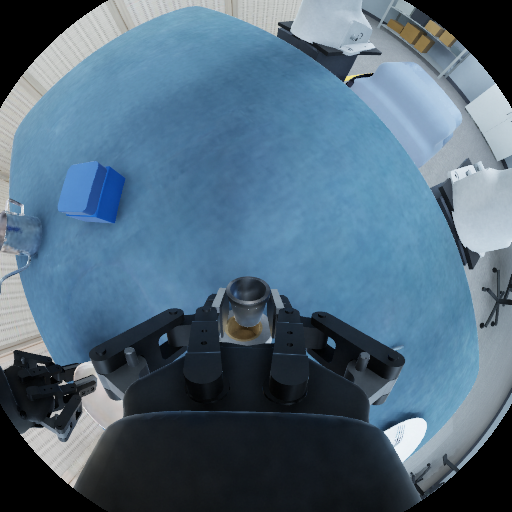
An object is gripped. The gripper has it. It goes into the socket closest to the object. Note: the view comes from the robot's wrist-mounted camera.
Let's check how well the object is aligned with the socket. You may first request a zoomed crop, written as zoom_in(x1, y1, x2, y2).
zoom_in(180, 270, 280, 370)
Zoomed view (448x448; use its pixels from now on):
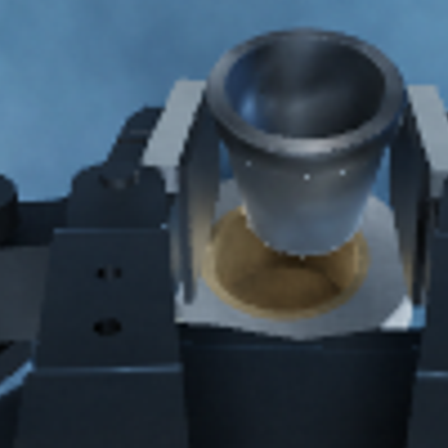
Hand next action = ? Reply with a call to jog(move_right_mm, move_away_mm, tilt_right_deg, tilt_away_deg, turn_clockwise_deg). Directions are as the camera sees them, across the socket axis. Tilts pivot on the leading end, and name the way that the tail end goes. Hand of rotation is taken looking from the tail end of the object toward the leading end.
jog(-3.6, 0.1, 0, 3, 0)
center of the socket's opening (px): [284, 255]
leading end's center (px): [304, 216]
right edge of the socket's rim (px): [358, 255]
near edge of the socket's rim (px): [283, 311]
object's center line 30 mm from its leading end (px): [306, 89]
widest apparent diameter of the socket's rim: 149 px
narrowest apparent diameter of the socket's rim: 106 px
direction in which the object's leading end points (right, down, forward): [-0.03, 0.87, 0.50]
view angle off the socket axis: 43°
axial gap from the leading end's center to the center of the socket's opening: 1.06 cm
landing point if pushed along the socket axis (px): [303, 255]
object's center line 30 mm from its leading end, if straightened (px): [306, 84]
